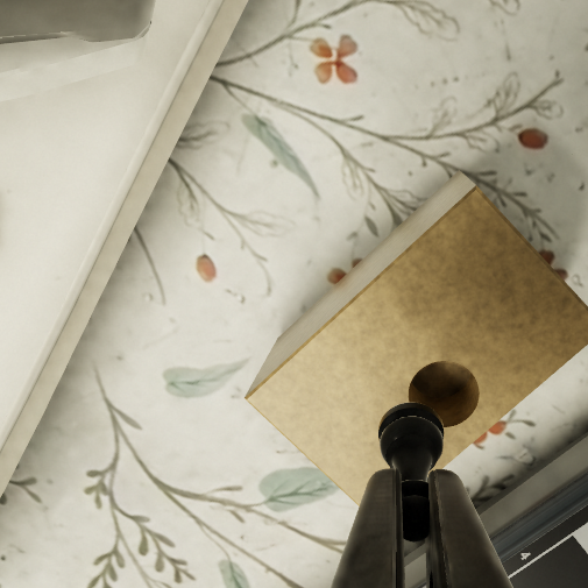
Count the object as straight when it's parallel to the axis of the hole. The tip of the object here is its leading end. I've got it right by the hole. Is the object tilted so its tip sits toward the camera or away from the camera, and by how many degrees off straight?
Tip toward the camera, 9.9°

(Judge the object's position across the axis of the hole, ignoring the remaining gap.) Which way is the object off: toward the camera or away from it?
Toward the camera, 5 mm.

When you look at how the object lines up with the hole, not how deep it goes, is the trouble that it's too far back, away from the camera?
No

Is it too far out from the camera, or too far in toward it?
Too far in toward the camera, 5 mm.

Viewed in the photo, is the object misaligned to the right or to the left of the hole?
Left
